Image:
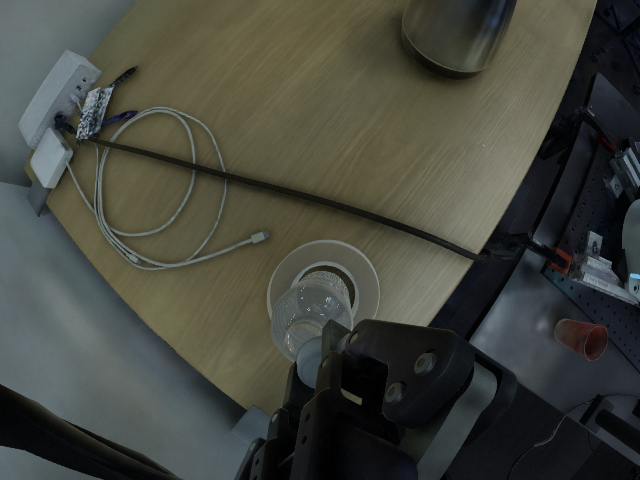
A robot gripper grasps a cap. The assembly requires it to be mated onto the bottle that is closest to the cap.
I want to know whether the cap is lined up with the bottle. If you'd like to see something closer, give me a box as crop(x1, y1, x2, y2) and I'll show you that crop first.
crop(250, 280, 400, 430)
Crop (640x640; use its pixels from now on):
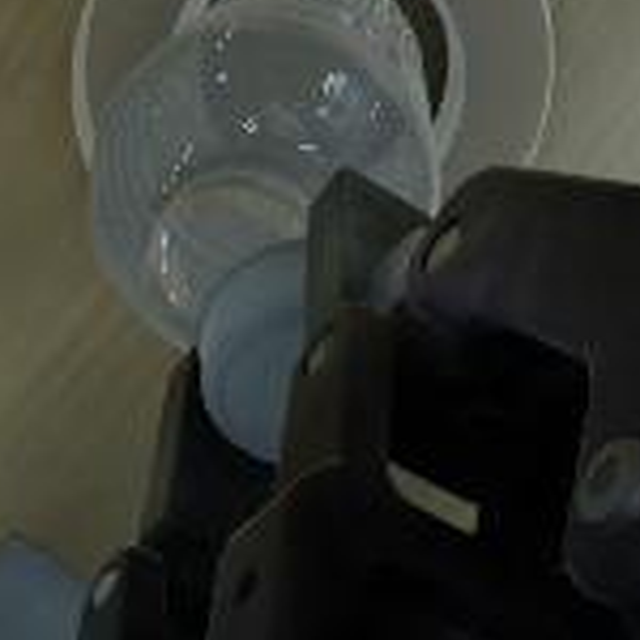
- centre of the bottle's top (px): [231, 272]
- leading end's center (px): [313, 331]
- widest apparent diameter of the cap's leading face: 234 px
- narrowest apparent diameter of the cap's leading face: 185 px
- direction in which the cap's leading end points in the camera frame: [-0.03, -0.25, 0.97]
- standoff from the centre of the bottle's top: 27 mm
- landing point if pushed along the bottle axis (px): [323, 268]
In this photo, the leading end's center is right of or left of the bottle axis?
right
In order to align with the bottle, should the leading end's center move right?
no
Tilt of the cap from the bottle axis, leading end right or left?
left
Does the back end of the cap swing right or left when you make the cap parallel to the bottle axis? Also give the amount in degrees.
left, 9 deg
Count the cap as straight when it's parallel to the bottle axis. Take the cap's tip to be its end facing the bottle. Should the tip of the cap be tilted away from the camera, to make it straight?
Yes
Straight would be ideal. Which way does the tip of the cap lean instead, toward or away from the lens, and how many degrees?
Toward the lens, 14°
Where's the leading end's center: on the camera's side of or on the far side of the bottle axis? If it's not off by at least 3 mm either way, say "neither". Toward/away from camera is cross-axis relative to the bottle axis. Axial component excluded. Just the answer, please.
camera's side
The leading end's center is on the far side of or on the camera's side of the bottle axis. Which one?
camera's side
